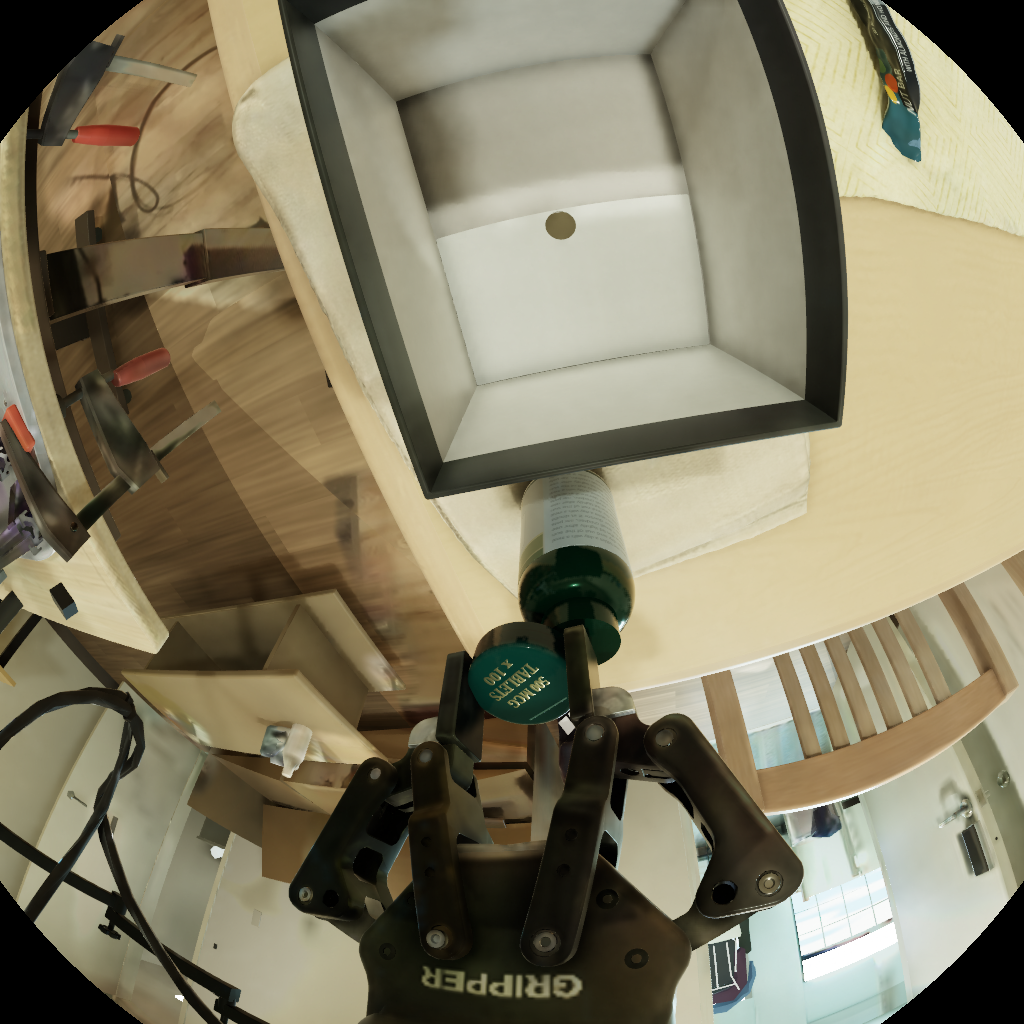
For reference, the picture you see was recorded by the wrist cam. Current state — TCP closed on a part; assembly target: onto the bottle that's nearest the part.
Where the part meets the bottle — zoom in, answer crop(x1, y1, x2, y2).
crop(380, 530, 690, 840)
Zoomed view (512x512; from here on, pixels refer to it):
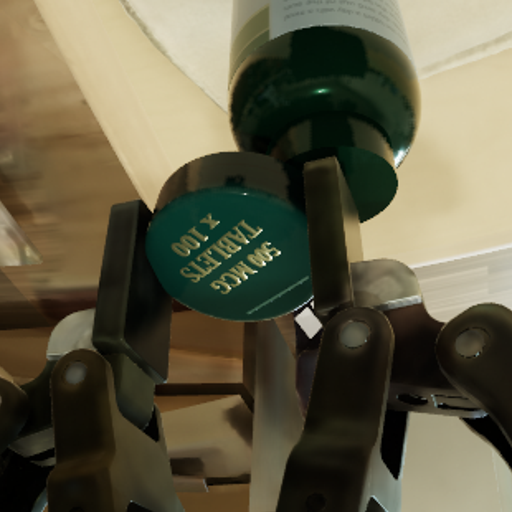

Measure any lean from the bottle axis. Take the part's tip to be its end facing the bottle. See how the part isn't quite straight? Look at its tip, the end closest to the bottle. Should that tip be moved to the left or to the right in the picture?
Left

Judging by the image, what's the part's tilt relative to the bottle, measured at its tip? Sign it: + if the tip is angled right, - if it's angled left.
5°

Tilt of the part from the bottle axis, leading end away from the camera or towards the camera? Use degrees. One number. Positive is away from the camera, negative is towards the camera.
13

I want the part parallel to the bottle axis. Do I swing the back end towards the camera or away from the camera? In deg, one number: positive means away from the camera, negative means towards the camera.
13

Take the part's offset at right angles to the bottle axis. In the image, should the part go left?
No

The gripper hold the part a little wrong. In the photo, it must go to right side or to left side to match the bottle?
Right side

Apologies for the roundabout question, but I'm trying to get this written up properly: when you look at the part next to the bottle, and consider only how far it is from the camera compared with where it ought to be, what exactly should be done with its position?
Move it closer to the camera
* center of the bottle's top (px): (332, 190)
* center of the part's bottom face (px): (242, 221)
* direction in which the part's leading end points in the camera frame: [0.14, -0.34, 0.93]
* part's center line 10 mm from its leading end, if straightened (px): (241, 257)
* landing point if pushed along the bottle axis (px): (243, 199)
